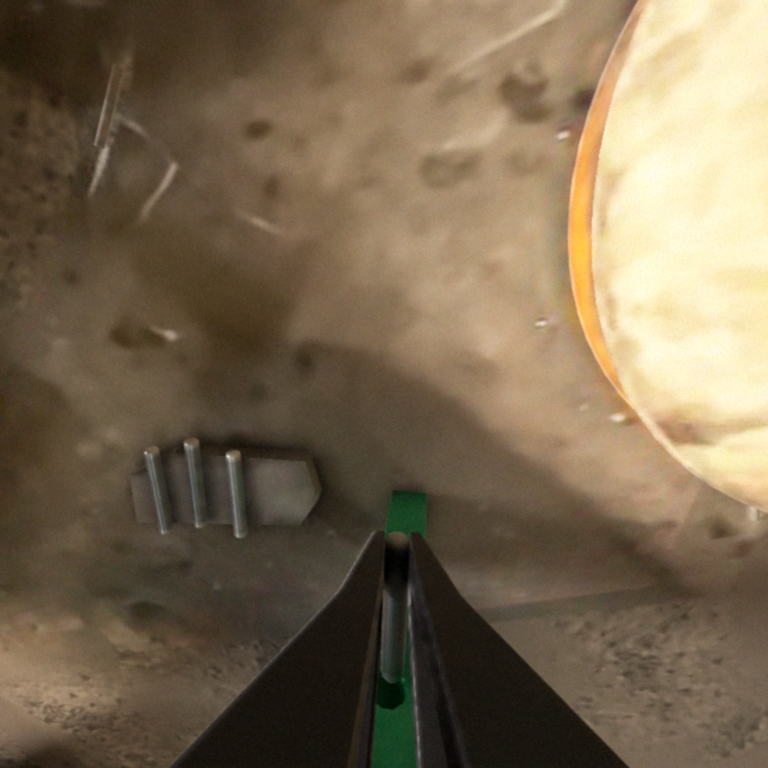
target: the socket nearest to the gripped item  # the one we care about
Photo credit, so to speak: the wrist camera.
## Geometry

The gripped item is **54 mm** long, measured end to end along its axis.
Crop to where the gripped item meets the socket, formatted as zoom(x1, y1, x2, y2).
zoom(310, 570, 470, 730)
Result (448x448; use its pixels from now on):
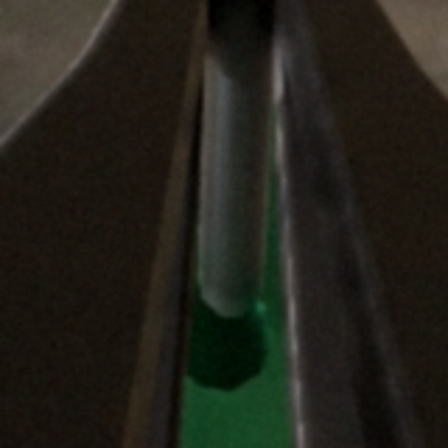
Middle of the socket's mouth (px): [220, 332]
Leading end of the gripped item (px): [230, 290]
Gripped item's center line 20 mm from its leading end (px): [235, 164]
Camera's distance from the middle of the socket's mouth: 15.3 cm
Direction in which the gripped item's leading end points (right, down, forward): [-0.02, 0.94, 0.34]
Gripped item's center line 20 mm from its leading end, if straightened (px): [236, 161]
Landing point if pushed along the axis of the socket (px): [230, 304]

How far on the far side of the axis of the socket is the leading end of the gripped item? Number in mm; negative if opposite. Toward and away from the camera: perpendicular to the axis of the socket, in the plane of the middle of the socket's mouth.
3.1

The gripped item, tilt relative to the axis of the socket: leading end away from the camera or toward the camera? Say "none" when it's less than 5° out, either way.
none
